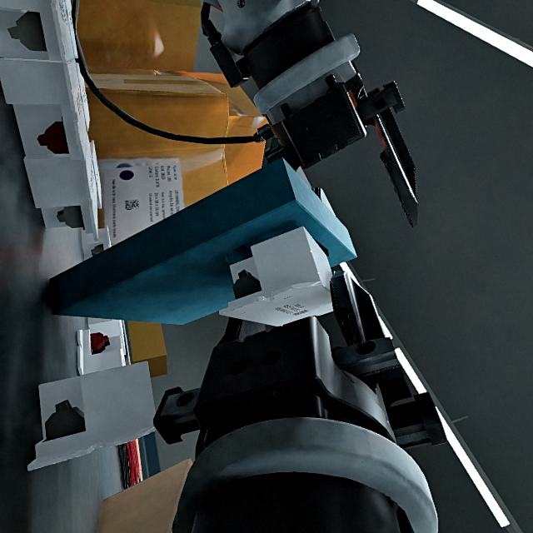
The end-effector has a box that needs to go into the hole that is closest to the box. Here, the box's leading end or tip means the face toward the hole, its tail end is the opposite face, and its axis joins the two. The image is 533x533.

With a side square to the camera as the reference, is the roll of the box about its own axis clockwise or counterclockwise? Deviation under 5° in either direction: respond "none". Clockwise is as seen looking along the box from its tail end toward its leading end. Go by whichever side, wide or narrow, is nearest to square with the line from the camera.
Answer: Counterclockwise

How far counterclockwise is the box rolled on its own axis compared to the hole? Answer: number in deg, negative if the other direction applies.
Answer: -6

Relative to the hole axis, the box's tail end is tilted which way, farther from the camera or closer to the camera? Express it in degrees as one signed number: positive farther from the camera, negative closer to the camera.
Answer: 1

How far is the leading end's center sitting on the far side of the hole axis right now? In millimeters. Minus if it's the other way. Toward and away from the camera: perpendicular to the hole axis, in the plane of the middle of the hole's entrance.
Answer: -6.0

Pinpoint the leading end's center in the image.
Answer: [281, 259]

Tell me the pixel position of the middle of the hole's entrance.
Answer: [280, 256]

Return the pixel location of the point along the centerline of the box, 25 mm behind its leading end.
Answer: [295, 308]

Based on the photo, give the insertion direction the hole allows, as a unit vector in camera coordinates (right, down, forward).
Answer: [-0.25, -0.91, 0.32]

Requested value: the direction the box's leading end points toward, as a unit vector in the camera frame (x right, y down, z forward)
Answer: [-0.26, -0.92, 0.30]

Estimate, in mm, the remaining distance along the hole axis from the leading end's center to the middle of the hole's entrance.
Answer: 3.8 mm
